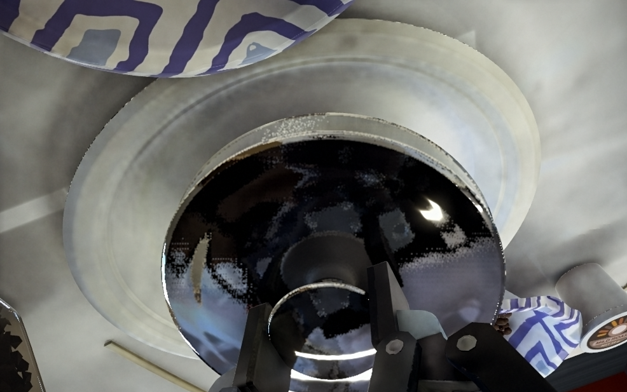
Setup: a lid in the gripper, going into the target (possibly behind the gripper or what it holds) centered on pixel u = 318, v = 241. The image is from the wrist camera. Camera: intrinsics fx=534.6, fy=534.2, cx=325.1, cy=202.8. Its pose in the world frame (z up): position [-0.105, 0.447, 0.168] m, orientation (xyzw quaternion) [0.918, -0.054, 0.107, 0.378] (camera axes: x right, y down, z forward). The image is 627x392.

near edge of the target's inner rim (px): [263, 70]

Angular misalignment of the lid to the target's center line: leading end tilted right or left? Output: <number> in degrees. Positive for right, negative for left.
12

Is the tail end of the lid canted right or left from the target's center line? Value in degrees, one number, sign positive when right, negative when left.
-12
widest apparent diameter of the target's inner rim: 418 px
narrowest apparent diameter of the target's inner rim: 282 px
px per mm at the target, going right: 2.0
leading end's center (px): [332, 266]

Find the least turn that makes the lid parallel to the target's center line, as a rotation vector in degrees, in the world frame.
[17, 15, 0]

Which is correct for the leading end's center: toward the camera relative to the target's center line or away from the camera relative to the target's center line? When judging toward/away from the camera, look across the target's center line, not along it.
toward

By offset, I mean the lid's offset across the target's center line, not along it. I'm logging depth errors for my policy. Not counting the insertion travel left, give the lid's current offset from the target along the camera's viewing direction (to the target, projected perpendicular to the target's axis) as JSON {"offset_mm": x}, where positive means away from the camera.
{"offset_mm": -28}
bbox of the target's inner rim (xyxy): [102, 56, 509, 353]

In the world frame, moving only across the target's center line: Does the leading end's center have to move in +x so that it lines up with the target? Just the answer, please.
yes

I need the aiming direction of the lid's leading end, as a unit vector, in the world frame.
[0.26, -0.29, -0.92]
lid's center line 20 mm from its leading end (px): [331, 298]

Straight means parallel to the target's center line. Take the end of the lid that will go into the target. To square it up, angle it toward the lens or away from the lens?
Toward the lens

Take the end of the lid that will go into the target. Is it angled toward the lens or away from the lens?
Away from the lens
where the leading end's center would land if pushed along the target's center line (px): [311, 202]
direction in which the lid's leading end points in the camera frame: [0.04, -0.47, 0.88]

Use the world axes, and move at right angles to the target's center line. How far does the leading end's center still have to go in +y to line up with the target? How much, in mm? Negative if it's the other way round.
-28
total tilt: 23°
